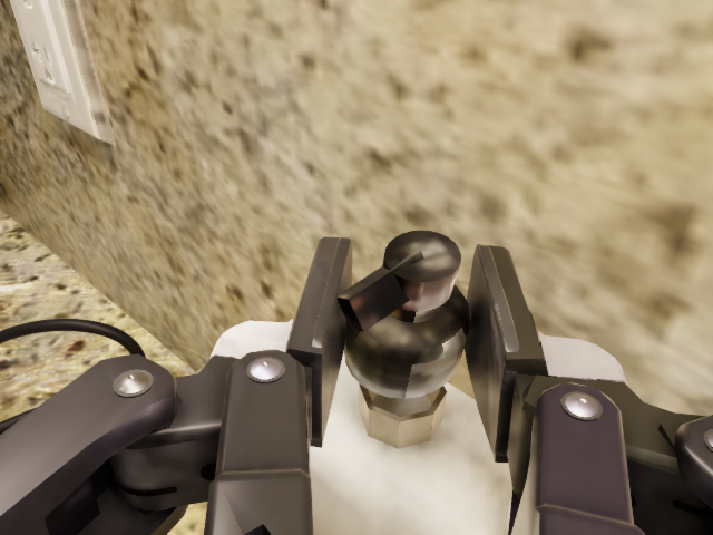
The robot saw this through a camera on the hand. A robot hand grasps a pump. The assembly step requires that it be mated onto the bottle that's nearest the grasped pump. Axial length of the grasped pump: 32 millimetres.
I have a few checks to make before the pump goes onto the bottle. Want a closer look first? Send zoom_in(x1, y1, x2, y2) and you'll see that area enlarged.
zoom_in(260, 140, 600, 480)
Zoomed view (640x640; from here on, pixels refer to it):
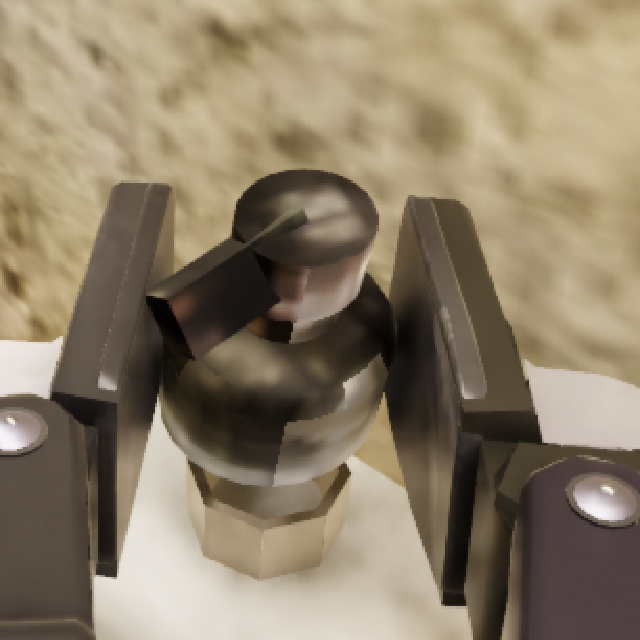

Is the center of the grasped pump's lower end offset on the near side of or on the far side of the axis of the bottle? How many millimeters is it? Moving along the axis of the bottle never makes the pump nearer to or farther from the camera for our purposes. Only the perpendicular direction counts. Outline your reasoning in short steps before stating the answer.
Lower end at [268, 398], bottle at [268, 465]
Gap along the axis ≈ 11.1 mm
Pushed straight on, it lands at [264, 465]
Its miss has a component of 0.3 px to the near side
Scale that way ≈ 6.12 px/mm
Offset = 0.3 / 6.12 = 0.0 mm
Answer: 0.0 mm

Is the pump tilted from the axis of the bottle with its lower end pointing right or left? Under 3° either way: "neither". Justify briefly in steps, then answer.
Lower end at [268, 398]
30 mm back along its center line: [305, 217]
If it were straight, that would be at [279, 179]
The difference has a component of 27.5 px right
At about 10.14 px/mm, that's 27.5 / 10.14 = 2.7 mm
Its back end leans asin(2.7 / 30) = 5° that way, so its lower end points left
Answer: Left

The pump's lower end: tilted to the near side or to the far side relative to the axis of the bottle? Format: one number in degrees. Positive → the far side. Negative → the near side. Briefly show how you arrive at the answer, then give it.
Lower end at [268, 398]
30 mm back along its center line: [305, 217]
If it were straight, that would be at [279, 179]
The difference has a component of 30.9 px to the near side
At about 5.64 px/mm, that's 30.9 / 5.64 = 5.5 mm
Its back end leans asin(5.5 / 30) = 11° that way, so its lower end points to the far side
Answer: 11
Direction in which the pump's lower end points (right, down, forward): [-0.07, 0.68, 0.73]
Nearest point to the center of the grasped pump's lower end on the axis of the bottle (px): [271, 398]
